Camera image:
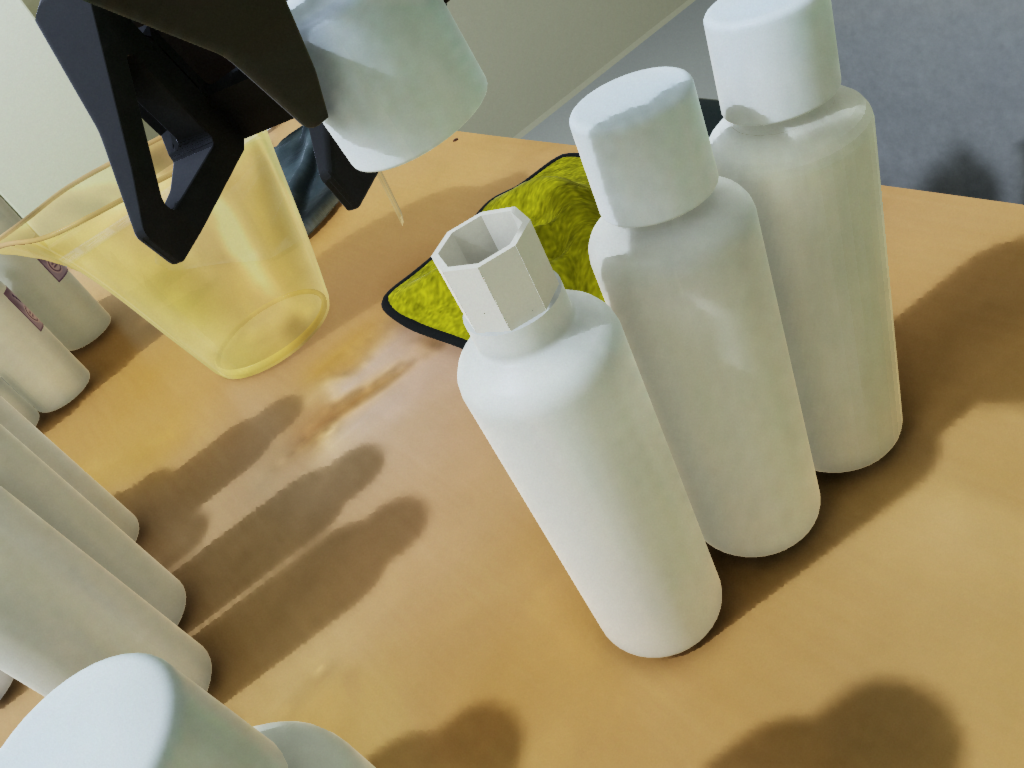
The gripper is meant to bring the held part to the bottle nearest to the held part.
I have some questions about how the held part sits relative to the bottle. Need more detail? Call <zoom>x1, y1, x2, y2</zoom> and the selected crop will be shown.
<zoom>220, 0, 710, 490</zoom>
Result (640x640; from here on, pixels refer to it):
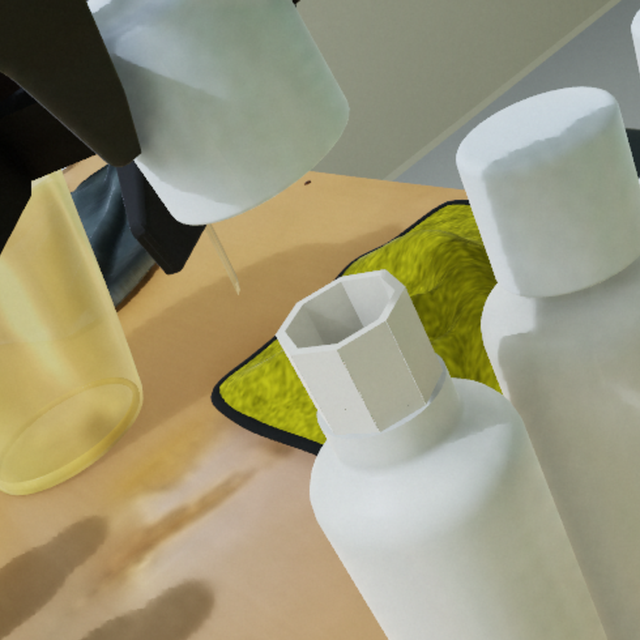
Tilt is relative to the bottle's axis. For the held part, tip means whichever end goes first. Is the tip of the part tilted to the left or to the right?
The tip is tilted to the right.
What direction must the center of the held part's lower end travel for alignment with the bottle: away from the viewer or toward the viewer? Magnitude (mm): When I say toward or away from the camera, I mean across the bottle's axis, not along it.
away, 5.9 mm
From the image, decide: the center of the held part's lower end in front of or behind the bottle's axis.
in front
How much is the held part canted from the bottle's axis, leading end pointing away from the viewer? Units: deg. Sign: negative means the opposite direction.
+2
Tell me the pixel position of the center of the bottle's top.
(339, 310)
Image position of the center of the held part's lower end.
(259, 159)
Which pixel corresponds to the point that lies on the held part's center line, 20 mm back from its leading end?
(163, 4)
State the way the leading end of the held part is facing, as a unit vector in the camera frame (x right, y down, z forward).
[0.45, 0.63, 0.63]
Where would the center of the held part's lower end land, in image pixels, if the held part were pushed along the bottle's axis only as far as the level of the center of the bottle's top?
(344, 330)
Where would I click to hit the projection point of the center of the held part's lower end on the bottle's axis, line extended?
(257, 143)
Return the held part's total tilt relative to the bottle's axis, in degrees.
6°
